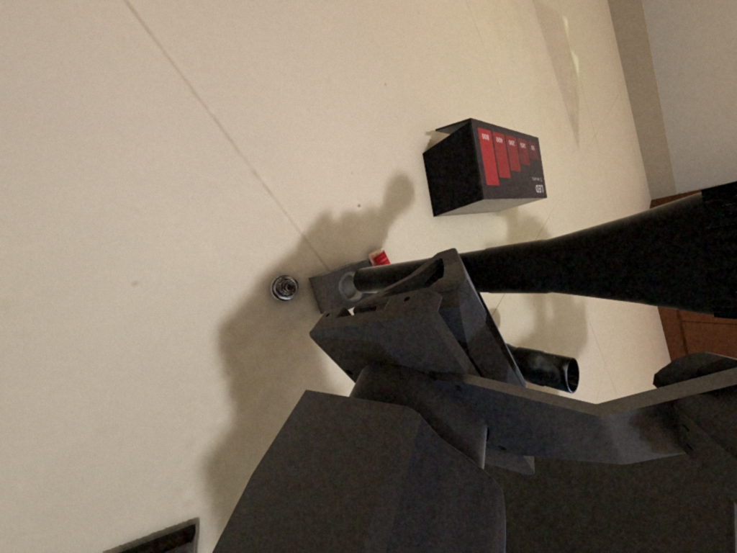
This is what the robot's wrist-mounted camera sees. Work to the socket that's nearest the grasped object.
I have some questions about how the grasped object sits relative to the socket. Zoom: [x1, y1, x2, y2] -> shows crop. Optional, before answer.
[320, 220, 430, 330]
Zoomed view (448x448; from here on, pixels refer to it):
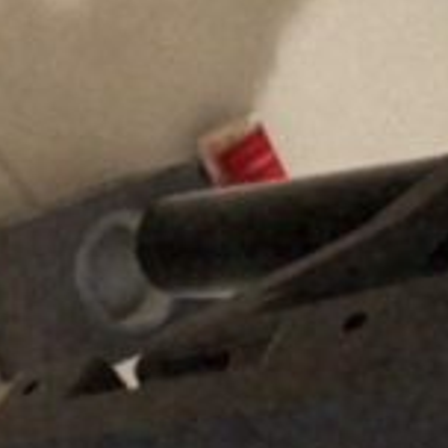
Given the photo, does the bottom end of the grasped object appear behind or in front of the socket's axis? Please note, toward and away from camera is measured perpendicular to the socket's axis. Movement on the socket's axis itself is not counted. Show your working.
Leading end at x=177, y=246, socket at x=131, y=270
Gap along the axis ≈ 3.8 mm
Pushed straight in, it lands at x=170, y=246
Its miss has a component of 39.5 px away from the viewer
Scale that way ≈ 3.17 px/mm
Offset = 39.5 / 3.17 = 12.5 mm
Answer: Behind
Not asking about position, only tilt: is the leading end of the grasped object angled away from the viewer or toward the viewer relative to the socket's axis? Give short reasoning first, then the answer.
Leading end at x=177, y=246
50 mm back along its center line: x=297, y=236
If it were straight, that would be at x=289, y=237
The difference has a component of 7.9 px away from the viewer
At about 3.4 px/mm, that's 7.9 / 3.4 = 2.3 mm
Its rear end leans asin(2.3 / 50) = 3° that way, so its leading end points toward the viewer
Answer: Toward
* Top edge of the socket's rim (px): x=128, y=216
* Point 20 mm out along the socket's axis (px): x=169, y=269
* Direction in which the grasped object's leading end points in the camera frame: [-0.58, 0.06, 0.81]
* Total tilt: 3°
